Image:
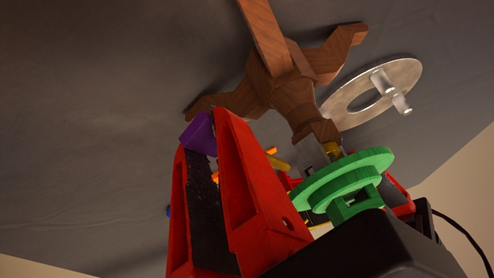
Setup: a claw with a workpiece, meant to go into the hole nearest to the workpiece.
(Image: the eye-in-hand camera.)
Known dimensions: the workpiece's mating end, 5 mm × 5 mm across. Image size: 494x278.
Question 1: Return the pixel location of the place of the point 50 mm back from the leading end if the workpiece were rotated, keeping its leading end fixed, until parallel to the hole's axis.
(224, 165)

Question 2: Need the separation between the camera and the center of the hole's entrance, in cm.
23.0 cm

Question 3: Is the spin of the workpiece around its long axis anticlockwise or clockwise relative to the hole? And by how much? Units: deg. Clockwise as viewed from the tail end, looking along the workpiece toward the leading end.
Can't tell exactly from this view: somewhere between 8.0 deg clockwise and 25.0 deg anticlockwise. I'd look again from closer, or from another side.

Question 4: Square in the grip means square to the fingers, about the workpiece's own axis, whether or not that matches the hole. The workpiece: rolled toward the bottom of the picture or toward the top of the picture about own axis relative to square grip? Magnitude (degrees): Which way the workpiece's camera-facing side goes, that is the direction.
Unclear from this view: probably between 37.0 deg up and 4.0 deg up. A closer look or another angle would help.

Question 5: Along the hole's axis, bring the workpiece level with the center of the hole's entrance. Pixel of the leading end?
(310, 167)

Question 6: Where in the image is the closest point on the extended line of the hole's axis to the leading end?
(286, 171)

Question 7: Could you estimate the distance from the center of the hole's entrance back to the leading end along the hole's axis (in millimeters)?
24 mm

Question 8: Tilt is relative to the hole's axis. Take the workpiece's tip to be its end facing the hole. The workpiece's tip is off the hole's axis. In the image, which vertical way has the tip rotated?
Down

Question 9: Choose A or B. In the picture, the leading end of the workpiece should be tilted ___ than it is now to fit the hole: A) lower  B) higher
B

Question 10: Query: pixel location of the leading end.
(287, 167)

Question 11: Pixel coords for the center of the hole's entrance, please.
(309, 171)

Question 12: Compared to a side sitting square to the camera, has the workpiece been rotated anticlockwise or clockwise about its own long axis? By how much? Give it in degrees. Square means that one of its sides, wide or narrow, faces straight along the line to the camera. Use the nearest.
Hard to tell from this view: probably between 48.0 deg clockwise and 15.0 deg clockwise. I'd look again from closer, or from another side.

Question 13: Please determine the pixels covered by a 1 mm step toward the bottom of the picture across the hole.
1.7

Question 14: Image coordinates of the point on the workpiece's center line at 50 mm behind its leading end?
(229, 143)

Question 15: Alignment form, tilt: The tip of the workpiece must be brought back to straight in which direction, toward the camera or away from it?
The tip must be brought back 2.6° toward the camera.

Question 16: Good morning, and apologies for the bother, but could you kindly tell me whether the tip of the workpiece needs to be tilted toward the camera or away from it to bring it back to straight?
Toward

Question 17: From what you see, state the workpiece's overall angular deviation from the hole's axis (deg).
11.5 deg
